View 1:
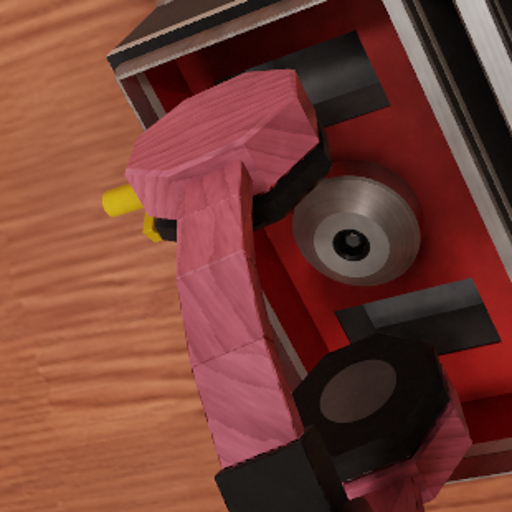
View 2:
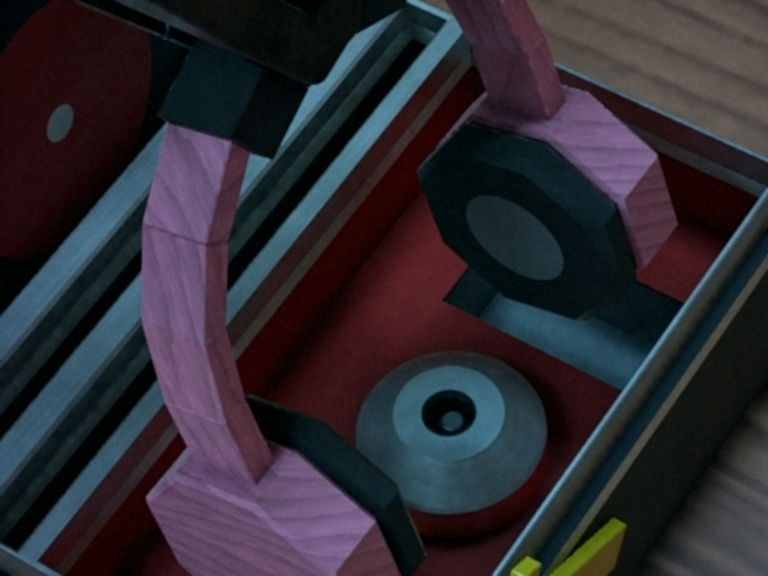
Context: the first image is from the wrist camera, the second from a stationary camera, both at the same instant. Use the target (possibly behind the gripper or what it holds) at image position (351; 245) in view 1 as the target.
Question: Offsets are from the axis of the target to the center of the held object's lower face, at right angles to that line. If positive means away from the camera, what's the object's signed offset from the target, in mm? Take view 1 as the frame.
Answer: -2.0 mm

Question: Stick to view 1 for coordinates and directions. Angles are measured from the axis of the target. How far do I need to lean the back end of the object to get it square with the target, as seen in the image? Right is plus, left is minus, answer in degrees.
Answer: -13°

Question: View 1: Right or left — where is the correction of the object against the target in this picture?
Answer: Right

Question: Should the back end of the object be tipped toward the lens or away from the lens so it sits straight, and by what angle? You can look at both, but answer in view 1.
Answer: Away from the lens, 9°
